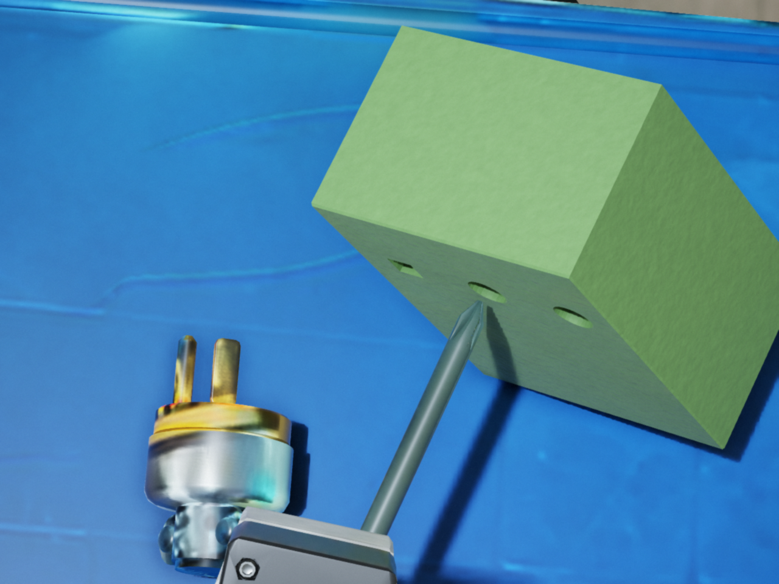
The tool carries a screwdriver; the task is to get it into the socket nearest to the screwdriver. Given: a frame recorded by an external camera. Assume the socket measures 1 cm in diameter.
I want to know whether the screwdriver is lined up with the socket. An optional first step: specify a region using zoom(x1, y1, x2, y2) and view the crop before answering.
zoom(420, 240, 570, 390)
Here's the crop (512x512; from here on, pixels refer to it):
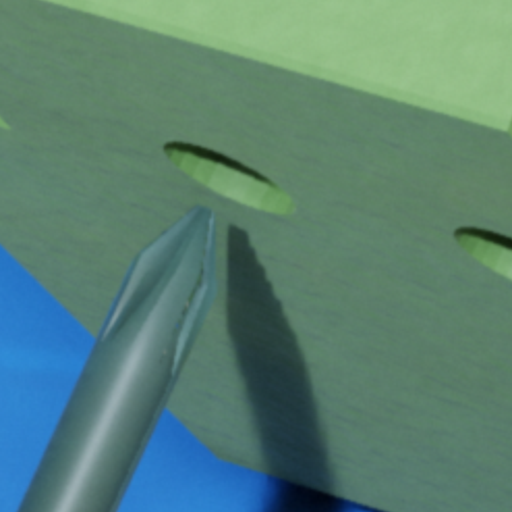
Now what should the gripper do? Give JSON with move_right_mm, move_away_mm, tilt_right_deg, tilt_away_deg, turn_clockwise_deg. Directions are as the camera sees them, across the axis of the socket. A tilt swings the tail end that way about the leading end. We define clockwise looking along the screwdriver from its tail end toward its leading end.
{"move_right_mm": 0.6, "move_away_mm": 0.1, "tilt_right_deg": -1, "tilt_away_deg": 0, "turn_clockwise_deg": 0}
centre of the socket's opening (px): (229, 178)
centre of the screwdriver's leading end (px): (205, 209)
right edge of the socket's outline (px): (296, 210)
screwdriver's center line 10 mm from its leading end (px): (145, 340)
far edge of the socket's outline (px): (221, 194)
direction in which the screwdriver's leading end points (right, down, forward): [0.41, -0.88, 0.23]
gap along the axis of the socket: 2.7 mm
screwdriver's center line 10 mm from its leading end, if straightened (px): (142, 338)
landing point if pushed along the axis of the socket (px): (222, 174)
